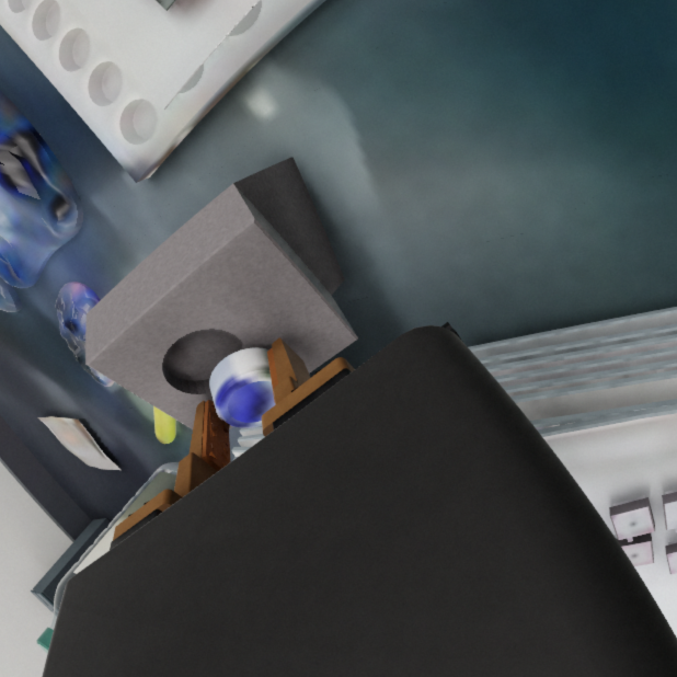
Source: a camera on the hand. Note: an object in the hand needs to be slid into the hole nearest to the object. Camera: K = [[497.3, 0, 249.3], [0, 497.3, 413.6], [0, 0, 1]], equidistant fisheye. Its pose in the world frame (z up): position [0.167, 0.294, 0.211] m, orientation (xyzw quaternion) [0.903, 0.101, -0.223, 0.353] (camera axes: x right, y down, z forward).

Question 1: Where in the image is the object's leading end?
[248, 378]

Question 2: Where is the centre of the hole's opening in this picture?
[205, 363]

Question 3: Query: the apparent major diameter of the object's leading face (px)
78

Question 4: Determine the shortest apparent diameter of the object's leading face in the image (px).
55

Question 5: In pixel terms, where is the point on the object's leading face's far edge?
[254, 403]

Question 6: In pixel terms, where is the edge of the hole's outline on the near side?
[194, 331]

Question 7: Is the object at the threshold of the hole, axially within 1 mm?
no

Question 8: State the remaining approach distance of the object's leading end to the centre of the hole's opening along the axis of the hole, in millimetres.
2.7 mm

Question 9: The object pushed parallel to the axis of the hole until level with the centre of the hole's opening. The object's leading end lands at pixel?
[246, 373]

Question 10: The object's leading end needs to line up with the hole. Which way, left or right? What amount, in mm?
14.2 mm left

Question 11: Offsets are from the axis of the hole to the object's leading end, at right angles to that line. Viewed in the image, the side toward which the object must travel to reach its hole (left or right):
Left

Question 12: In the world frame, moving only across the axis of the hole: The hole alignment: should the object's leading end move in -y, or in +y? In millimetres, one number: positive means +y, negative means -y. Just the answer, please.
8.3

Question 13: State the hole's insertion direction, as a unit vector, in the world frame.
[-0.67, 0.08, -0.74]

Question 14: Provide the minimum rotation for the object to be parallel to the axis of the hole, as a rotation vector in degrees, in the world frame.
[0, 0, 0]

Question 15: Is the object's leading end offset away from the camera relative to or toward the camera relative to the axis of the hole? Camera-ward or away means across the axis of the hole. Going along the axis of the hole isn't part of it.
away

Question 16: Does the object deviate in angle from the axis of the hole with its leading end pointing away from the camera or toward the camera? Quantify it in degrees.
0 deg
